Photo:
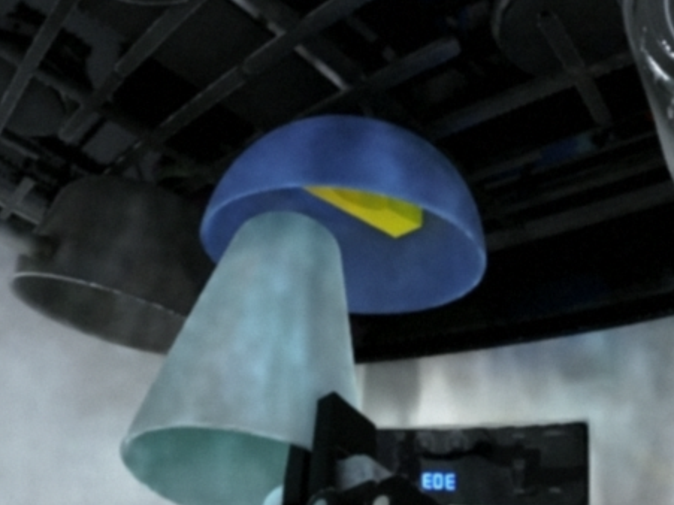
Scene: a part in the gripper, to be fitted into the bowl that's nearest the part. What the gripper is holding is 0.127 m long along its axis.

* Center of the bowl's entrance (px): (340, 264)
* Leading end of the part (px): (286, 252)
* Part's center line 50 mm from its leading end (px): (271, 325)
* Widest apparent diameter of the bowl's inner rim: 280 px
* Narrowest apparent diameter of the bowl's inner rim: 120 px
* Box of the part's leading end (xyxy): [235, 209, 339, 289]
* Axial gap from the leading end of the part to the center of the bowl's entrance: 13.8 mm
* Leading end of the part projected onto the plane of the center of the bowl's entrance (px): (290, 228)
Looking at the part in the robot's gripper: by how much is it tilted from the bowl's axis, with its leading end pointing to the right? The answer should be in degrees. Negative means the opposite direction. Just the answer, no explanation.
-1
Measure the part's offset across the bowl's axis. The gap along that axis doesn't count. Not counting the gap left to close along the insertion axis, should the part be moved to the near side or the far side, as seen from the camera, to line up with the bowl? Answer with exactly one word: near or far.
far
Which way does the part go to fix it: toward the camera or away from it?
Away from the camera, 35.3 mm.
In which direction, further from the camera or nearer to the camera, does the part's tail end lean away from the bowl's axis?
Nearer
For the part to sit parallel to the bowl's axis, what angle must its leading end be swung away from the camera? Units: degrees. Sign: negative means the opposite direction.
-24
